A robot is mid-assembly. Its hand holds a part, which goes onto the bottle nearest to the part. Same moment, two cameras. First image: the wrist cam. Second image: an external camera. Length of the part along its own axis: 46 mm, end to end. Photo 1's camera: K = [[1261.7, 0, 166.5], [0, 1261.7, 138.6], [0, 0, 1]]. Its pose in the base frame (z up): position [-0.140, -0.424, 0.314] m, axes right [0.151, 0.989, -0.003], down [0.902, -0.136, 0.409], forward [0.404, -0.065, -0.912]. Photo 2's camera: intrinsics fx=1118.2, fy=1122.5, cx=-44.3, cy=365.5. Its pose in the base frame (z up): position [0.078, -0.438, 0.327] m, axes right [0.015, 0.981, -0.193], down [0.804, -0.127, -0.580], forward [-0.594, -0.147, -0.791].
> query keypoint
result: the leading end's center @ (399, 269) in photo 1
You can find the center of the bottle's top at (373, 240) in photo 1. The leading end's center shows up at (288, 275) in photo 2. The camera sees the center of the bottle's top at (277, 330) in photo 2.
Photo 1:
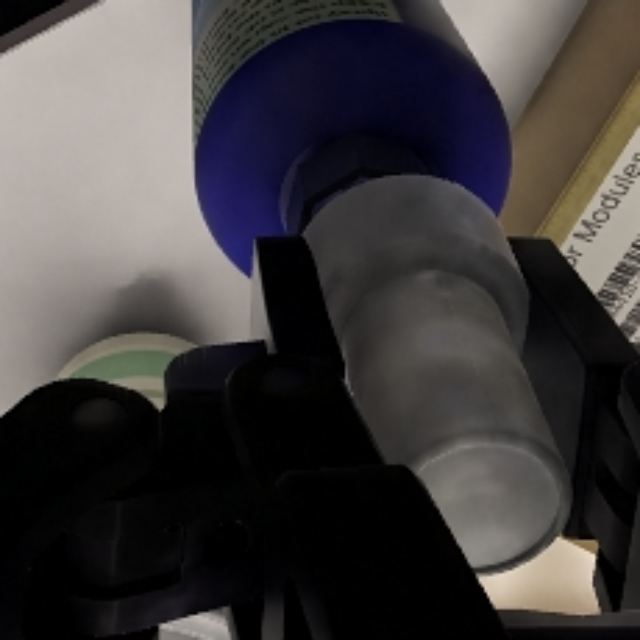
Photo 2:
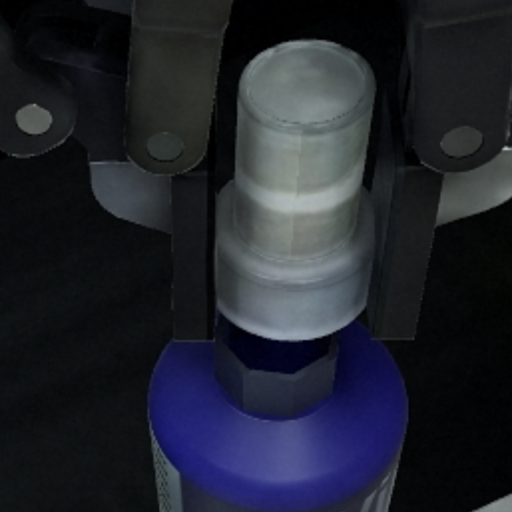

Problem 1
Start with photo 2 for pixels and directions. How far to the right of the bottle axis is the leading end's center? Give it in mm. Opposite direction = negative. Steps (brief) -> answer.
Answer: Leading end at (288, 275), bottle at (277, 330)
Gap along the axis ≈ 12.7 mm
Pushed straight on, it lands at (285, 319)
Its miss has a component of 6.9 px right
Scale that way ≈ 5.57 px/mm
Offset = 6.9 / 5.57 = 1.2 mm
Answer: 1.2
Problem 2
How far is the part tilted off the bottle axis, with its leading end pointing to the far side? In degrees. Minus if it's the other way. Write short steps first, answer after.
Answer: Leading end at (288, 275)
30 mm back along its center line: (299, 155)
If it were straight, that would be at (296, 151)
The difference has a component of 4.0 px to the near side
At about 4.55 px/mm, that's 4.0 / 4.55 = 0.9 mm
Its tail end leans asin(0.9 / 30) = 2° that way, so its leading end points to the far side
Answer: 2
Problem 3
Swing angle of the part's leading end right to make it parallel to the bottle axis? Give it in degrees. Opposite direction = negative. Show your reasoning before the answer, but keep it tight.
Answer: Leading end at (288, 275)
30 mm back along its center line: (299, 155)
If it were straight, that would be at (296, 151)
The difference has a component of 3.7 px right
At about 6.65 px/mm, that's 3.7 / 6.65 = 0.6 mm
Its tail end leans asin(0.6 / 30) = 1° that way, so its leading end points left
Answer: 1
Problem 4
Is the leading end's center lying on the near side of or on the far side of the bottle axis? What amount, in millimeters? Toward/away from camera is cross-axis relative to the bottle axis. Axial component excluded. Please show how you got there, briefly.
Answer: Photo 2: leading end at (288, 275), bottle at (277, 330)
Photo 1: leading end at (399, 269), bottle at (373, 240)
Let g be the gap along the axis, d the offset away from photo 2's camera, and s the offset to the right in photo 2
s ≈ 1.2 mm
In photo 2 it looks 9.8 mm out along the axis: 0.61 g + 0.8 d = 9.8
In photo 1 it looks 4.6 mm out along the axis: 0.5 g - 0.8 d + 0.34 s = 4.6
Solving: g = 12.6 mm, d = 2.6 mm
Answer: 2.6 mm to the far side
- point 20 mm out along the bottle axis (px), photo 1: (395, 315)
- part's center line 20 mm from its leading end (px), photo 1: (429, 358)
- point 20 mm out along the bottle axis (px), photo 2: (281, 259)
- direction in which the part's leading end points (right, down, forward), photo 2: [0.18, 0.55, 0.81]
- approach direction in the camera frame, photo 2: [0.19, 0.58, 0.79]
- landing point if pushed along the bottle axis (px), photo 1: (384, 224)
